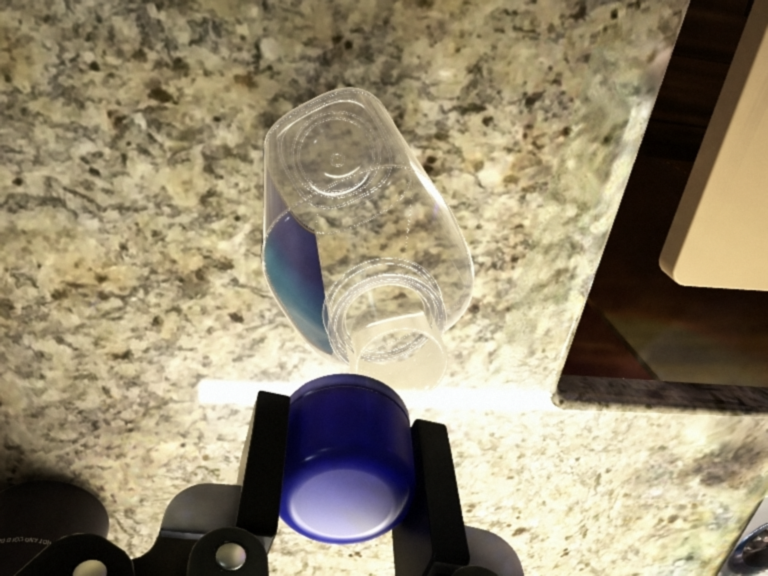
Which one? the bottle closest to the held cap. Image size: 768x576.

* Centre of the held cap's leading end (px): (344, 424)
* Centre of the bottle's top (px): (400, 366)
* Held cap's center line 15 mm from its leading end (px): (344, 472)
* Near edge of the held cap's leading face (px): (330, 373)
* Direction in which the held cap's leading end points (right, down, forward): [-0.05, -0.51, 0.86]
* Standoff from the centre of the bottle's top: 0.0145 m
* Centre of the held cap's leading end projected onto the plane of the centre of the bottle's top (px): (338, 386)
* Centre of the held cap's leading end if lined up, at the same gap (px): (411, 403)
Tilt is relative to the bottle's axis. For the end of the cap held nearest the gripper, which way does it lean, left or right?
left
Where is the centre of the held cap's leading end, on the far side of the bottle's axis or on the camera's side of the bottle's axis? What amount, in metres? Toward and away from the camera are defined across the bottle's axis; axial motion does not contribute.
0.0015 m to the far side
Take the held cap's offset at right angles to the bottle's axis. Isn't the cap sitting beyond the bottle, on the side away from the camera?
Yes
